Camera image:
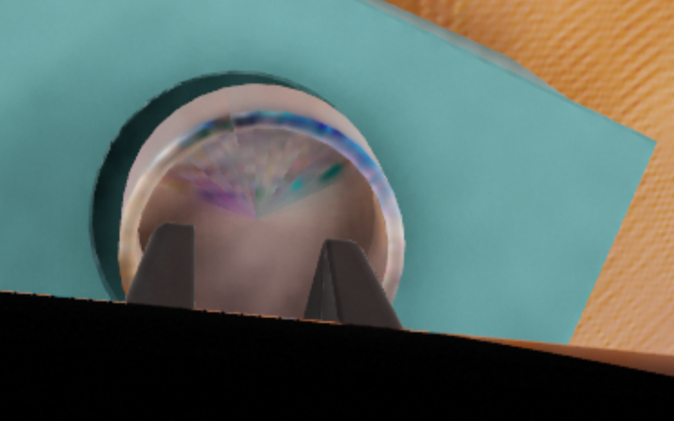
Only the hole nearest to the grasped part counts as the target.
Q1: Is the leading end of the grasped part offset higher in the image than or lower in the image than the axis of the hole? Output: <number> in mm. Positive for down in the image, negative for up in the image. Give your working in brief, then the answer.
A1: Leading end at (255, 213), hole at (238, 218)
Gap along the axis ≈ 11.6 mm
Pushed straight in, it lands at (250, 209)
Its miss has a component of 9.3 px up in the image
Scale that way ≈ 9.33 px/mm
Offset = 9.3 / 9.33 = 1.0 mm
Answer: -1.0
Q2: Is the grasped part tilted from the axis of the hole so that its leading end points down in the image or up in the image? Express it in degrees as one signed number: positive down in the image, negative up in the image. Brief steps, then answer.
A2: Leading end at (255, 213)
10 mm back along its center line: (261, 243)
If it were straight, that would be at (260, 218)
The difference has a component of 25.7 px down in the image
At about 10.64 px/mm, that's 25.7 / 10.64 = 2.4 mm
Its rear end leans asin(2.4 / 10) = 14° that way, so its leading end points up in the image
Answer: -14
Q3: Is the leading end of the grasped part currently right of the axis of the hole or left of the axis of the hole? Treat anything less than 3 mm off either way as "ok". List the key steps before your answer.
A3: Leading end at (255, 213), hole at (238, 218)
Gap along the axis ≈ 11.6 mm
Pushed straight in, it lands at (250, 209)
Its miss has a component of 12.2 px right
Scale that way ≈ 9.26 px/mm
Offset = 12.2 / 9.26 = 1.3 mm
Answer: ok
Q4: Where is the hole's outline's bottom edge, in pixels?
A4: (237, 369)
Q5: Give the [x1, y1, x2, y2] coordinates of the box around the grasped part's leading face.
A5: [123, 84, 385, 339]
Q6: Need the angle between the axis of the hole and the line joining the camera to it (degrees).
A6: 3 degrees
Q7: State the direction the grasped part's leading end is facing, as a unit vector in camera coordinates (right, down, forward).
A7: [-0.10, -0.17, 0.98]
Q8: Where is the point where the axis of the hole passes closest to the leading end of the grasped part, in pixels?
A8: (242, 223)
